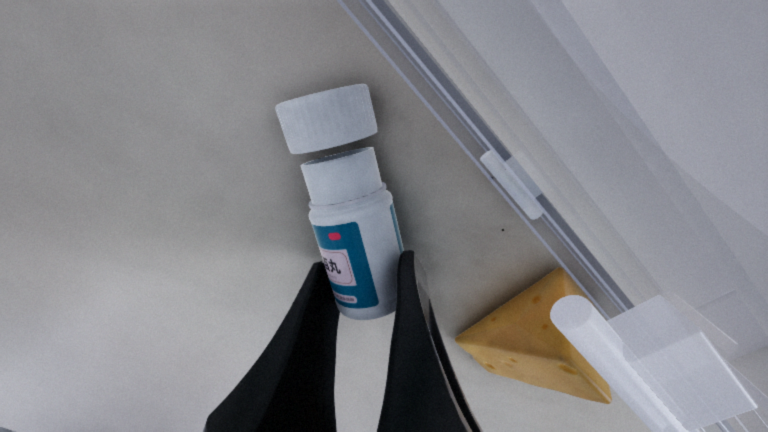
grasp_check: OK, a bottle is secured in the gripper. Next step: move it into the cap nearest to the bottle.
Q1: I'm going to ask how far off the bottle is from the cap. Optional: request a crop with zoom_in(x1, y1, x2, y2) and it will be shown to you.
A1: zoom_in(200, 90, 440, 330)
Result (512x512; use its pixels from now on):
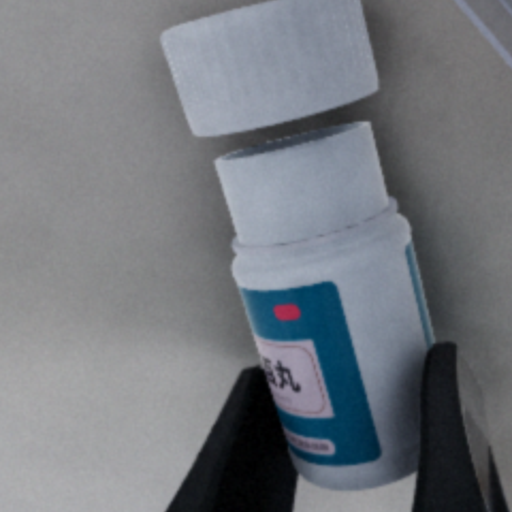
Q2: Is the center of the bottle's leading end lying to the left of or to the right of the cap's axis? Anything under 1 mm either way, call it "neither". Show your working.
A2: Leading end at x=292, y=140, cap at x=287, y=109
Gap along the axis ≈ 6.0 mm
Pushed straight in, it lands at x=284, y=109
Its miss has a component of 3.1 px to the left
Scale that way ≈ 5.32 px/mm
Offset = 3.1 / 5.32 = 0.6 mm
Final answer: neither
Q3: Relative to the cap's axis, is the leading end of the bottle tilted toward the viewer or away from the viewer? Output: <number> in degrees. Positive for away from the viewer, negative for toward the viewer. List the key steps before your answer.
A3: Leading end at x=292, y=140
50 mm back along its center line: x=355, y=370
If it were straight, that would be at x=355, y=361
The difference has a component of 8.1 px toward the viewer
At about 2.2 px/mm, that's 8.1 / 2.2 = 3.7 mm
Its tail end leans asin(3.7 / 50) = 4° that way, so its leading end points away from the viewer
Final answer: 4
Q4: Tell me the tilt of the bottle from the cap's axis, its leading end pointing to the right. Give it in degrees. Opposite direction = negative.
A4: 1
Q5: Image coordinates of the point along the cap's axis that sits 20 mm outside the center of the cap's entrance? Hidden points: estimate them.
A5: x=315, y=210
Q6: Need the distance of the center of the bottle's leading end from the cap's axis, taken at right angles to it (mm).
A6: 1.8 mm
